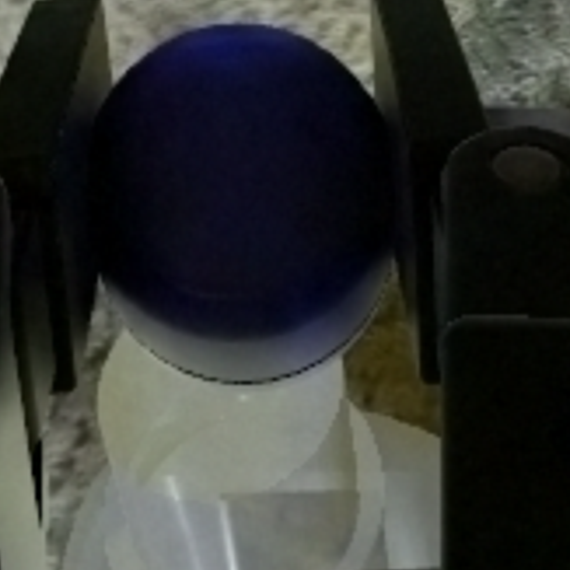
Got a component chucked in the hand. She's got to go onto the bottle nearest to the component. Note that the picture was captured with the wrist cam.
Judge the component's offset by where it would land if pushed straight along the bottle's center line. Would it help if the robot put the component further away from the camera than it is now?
No
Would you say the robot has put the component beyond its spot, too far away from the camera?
Yes
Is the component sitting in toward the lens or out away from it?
out
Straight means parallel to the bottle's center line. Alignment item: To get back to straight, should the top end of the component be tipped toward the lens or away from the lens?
The top end should be tipped 25° away from the lens.
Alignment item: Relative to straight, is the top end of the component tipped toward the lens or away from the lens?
The top end is tipped 25° toward the lens.
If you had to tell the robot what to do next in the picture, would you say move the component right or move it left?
I'd say move it left.
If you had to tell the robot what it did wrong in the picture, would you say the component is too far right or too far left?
I'd say it's too far right.
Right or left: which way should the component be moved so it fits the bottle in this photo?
left
